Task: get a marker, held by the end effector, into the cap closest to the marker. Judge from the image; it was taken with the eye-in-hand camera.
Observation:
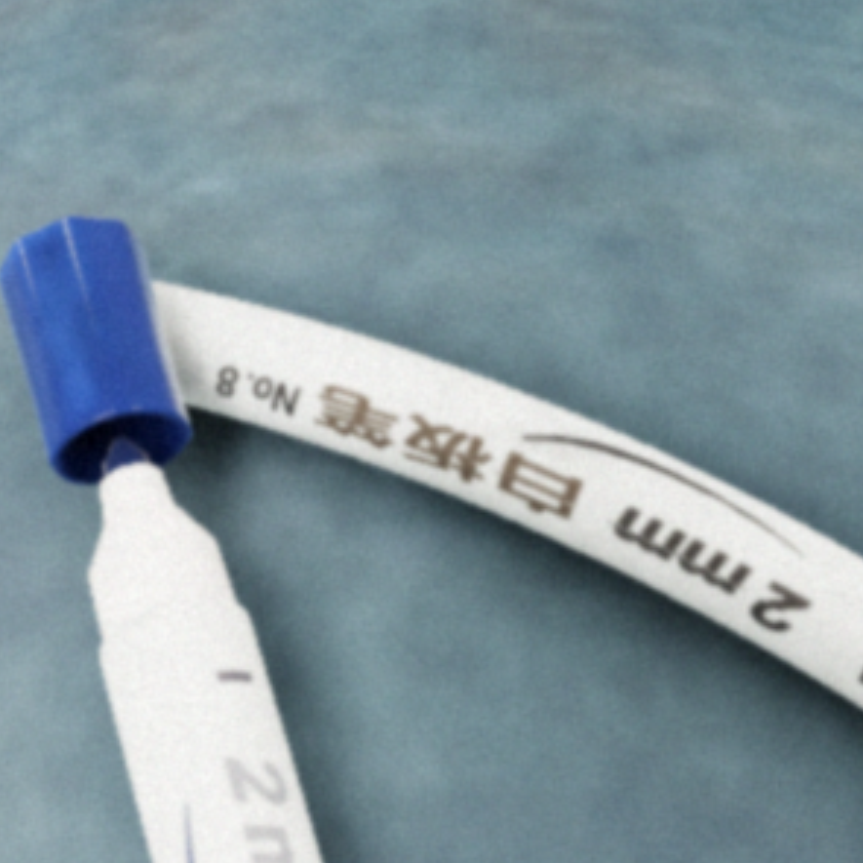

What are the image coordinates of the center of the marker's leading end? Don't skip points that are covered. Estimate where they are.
(119, 441)
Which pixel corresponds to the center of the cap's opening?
(121, 449)
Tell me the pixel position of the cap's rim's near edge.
(113, 418)
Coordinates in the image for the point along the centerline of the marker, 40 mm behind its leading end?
(208, 760)
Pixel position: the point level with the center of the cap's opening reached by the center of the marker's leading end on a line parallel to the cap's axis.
(119, 441)
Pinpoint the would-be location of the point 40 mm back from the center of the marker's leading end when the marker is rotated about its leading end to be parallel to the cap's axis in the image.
(211, 773)
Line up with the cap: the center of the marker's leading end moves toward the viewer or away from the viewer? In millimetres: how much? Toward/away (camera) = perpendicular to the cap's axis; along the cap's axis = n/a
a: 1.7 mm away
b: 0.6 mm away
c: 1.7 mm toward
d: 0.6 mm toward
a
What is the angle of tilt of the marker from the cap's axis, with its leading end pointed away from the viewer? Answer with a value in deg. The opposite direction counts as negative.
6
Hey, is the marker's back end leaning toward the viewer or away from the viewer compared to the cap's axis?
toward
